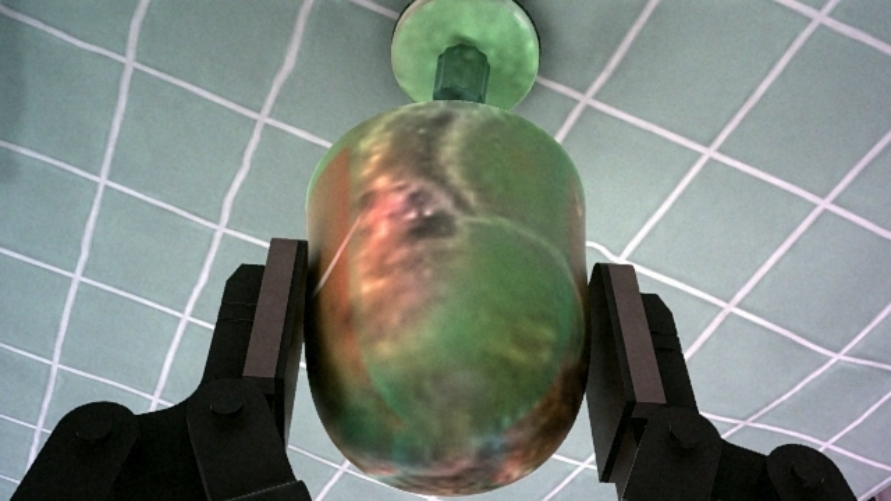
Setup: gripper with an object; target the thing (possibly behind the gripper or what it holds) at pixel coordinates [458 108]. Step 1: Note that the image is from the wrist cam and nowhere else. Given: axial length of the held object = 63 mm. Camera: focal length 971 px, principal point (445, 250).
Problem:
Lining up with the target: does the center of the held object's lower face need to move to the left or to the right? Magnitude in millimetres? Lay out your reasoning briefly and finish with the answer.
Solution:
Leading end at (445, 212), target at (458, 108)
Gap along the axis ≈ 36.1 mm
Pushed straight on, it lands at (458, 120)
Its miss has a component of 2.0 px to the right
Scale that way ≈ 4.09 px/mm
Offset = 2.0 / 4.09 = 0.5 mm
Final answer: left, 0.5 mm
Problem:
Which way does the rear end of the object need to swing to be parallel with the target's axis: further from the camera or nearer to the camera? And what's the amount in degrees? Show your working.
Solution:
Leading end at (445, 212)
50 mm back along its center line: (447, 395)
If it were straight, that would be at (421, 388)
The difference has a component of 3.5 px further from the camera
At about 3.61 px/mm, that's 3.5 / 3.61 = 1.0 mm
Its rear end leans asin(1.0 / 50) = 1° that way, so its leading end points nearer to the camera
Final answer: nearer, 1 deg
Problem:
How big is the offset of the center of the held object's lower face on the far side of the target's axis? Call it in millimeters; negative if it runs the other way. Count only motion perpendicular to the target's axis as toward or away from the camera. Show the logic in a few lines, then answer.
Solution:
Leading end at (445, 212), target at (458, 108)
Gap along the axis ≈ 36.1 mm
Pushed straight on, it lands at (458, 120)
Its miss has a component of 11.7 px further from the camera
Scale that way ≈ 3.44 px/mm
Offset = 11.7 / 3.44 = 3.4 mm
Final answer: +3.4
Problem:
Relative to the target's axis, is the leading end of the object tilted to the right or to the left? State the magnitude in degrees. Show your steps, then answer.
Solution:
Leading end at (445, 212)
50 mm back along its center line: (447, 395)
If it were straight, that would be at (421, 388)
The difference has a component of 25.9 px to the right
At about 5.56 px/mm, that's 25.9 / 5.56 = 4.7 mm
Its rear end leans asin(4.7 / 50) = 5° that way, so its leading end points to the left
Final answer: left, 5 deg
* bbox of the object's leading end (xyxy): [306, 97, 585, 308]
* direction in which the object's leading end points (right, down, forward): [0.00, -0.68, 0.73]
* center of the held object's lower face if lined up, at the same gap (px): (445, 200)
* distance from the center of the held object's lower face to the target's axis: 3.4 mm
